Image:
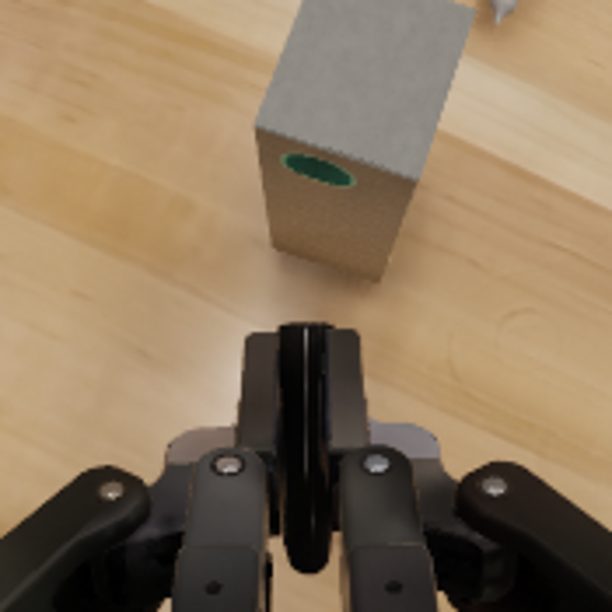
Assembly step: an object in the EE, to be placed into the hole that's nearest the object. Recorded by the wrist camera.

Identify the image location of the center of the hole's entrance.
(316, 170)
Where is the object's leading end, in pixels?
(305, 325)
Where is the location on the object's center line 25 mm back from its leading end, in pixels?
(306, 449)
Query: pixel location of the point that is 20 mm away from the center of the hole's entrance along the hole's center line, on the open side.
(284, 258)
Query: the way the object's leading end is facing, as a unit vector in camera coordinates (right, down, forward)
[-0.02, -0.99, 0.10]
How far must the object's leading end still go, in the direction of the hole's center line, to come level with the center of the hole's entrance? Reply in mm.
31.5 mm
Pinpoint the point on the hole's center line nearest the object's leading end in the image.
(266, 311)
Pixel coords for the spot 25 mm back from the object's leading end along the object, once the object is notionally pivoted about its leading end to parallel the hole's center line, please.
(264, 442)
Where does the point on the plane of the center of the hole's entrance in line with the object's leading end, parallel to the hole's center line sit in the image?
(354, 184)
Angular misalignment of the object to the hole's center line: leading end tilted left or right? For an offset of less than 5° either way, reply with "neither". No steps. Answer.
Left
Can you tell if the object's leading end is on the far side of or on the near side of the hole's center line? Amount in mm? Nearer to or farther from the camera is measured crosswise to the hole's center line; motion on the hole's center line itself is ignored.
Can't tell exactly from this view: probably between 9.0 mm to the near side and 3.0 mm to the far side. I'd look again from closer, or from another side.
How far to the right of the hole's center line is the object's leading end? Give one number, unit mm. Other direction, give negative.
8.4
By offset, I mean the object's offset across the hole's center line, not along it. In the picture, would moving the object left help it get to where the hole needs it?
Yes
